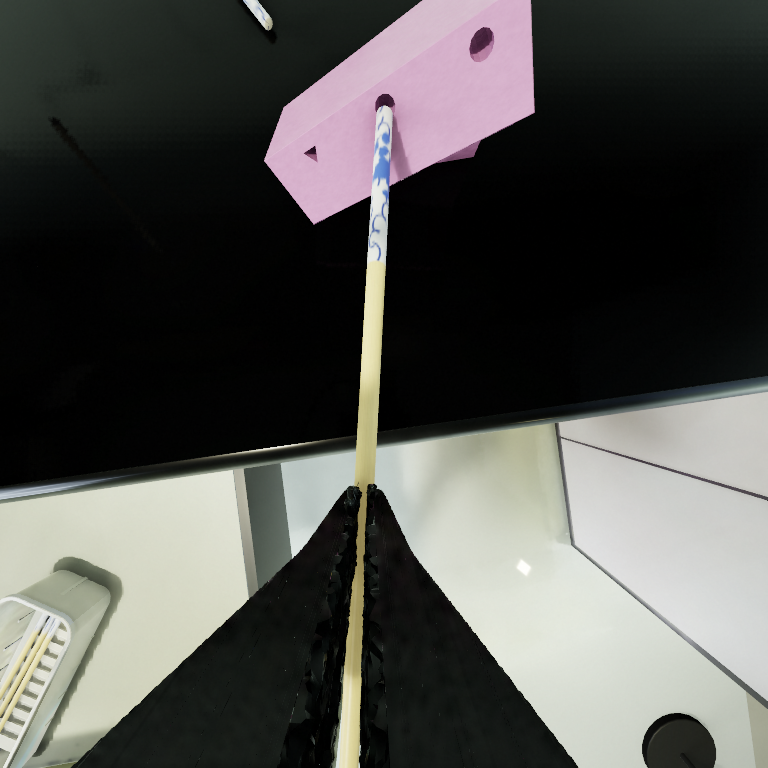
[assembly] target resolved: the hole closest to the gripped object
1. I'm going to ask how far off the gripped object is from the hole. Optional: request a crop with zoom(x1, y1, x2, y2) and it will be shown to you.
zoom(320, 80, 420, 180)
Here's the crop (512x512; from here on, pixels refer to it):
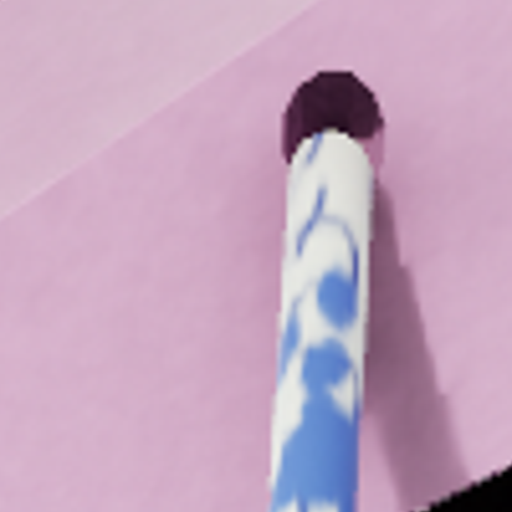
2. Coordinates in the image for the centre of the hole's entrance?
(333, 139)
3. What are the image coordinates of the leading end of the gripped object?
(331, 171)
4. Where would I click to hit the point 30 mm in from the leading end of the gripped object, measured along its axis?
(315, 460)
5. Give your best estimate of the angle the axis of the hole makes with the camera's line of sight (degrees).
21°
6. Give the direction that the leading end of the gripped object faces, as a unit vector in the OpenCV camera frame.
[0.04, -0.98, 0.21]
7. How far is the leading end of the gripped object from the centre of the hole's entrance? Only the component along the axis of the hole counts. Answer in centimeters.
0.1 cm
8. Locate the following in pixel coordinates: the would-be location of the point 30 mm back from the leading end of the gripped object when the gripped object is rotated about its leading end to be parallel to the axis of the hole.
(316, 372)
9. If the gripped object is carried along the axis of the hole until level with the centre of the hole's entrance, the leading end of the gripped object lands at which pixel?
(331, 167)
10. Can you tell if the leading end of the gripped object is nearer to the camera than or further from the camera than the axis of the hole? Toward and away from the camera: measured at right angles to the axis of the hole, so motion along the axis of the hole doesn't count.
further
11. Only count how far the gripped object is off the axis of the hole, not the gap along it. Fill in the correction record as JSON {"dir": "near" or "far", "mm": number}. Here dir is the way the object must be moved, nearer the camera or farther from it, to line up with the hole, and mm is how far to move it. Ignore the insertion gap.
{"dir": "near", "mm": 2}
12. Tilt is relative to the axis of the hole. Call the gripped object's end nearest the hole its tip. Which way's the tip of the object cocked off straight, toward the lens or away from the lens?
Toward
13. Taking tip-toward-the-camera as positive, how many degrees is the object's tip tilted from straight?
13 degrees
